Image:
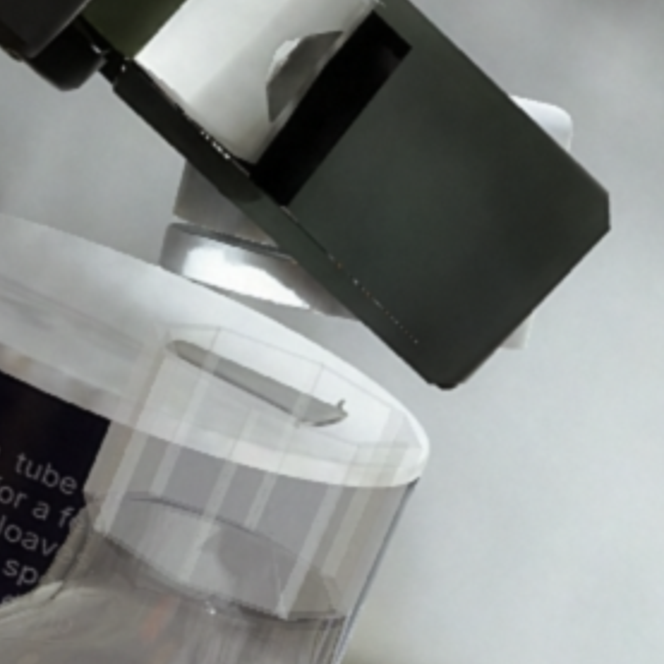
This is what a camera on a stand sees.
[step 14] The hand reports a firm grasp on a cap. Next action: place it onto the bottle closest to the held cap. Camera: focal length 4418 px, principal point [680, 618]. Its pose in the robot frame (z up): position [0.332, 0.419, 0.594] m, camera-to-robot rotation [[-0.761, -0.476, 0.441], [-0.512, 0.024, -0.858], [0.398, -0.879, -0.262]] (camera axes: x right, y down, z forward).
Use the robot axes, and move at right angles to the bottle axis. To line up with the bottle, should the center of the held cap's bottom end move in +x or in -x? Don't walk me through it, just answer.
+x

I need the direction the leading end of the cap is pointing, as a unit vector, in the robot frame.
[-0.24, 0.05, -0.97]

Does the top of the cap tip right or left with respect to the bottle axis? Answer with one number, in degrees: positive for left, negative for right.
10

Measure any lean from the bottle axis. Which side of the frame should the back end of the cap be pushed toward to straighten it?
Right

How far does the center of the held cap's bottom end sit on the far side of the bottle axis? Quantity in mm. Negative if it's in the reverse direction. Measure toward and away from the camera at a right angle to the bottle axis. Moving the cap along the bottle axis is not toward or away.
-17.3

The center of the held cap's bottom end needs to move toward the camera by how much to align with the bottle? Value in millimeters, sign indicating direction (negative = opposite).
-17.3

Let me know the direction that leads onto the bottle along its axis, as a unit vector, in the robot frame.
[0.00, 0.00, -1.00]

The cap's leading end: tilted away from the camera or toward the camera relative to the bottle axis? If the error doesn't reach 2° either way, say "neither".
Toward

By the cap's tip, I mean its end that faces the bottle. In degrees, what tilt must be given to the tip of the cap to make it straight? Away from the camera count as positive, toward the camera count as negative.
+10°

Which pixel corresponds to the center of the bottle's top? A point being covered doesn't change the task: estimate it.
[288, 383]

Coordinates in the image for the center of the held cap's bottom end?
[342, 308]

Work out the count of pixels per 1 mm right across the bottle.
11.3

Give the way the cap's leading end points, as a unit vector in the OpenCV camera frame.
[-0.22, 0.97, 0.11]

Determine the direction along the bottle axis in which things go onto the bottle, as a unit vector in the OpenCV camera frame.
[-0.40, 0.88, 0.26]

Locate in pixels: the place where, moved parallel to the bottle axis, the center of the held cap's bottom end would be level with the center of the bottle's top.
[288, 438]
